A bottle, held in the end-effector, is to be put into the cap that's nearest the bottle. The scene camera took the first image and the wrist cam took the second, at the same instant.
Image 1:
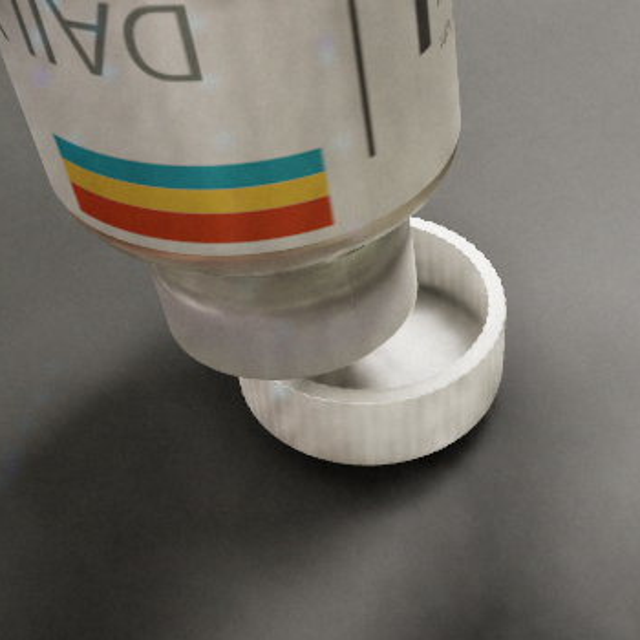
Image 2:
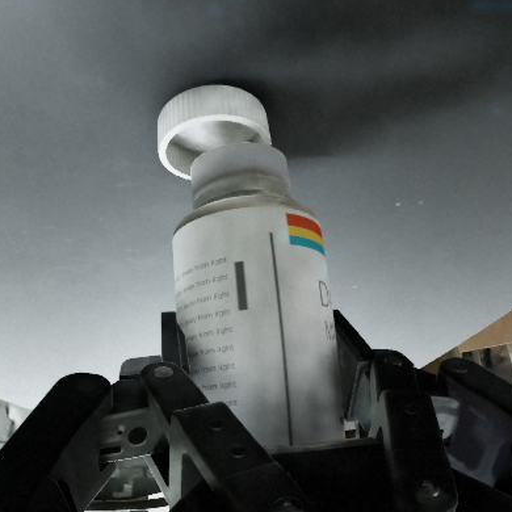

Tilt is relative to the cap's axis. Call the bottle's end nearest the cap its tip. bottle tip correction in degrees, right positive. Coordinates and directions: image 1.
-4

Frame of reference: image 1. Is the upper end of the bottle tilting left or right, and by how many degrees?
Left, 4 degrees

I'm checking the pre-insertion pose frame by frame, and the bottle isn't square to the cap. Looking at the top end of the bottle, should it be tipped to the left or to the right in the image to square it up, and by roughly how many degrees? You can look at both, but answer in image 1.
To the right, about 4°

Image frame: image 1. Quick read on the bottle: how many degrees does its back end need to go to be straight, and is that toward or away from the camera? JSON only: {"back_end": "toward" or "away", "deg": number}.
{"back_end": "toward", "deg": 3}

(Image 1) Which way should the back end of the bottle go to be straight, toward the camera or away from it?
Toward the camera, by 3°.

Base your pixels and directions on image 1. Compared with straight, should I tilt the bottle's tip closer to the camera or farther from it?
Farther from the camera.

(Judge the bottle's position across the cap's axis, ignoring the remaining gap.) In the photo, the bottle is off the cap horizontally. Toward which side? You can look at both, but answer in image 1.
The left side

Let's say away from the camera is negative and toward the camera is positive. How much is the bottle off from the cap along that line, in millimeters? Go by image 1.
+1 mm

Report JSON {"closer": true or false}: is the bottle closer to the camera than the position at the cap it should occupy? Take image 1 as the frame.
{"closer": true}

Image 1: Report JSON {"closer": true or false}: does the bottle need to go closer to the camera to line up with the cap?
{"closer": false}
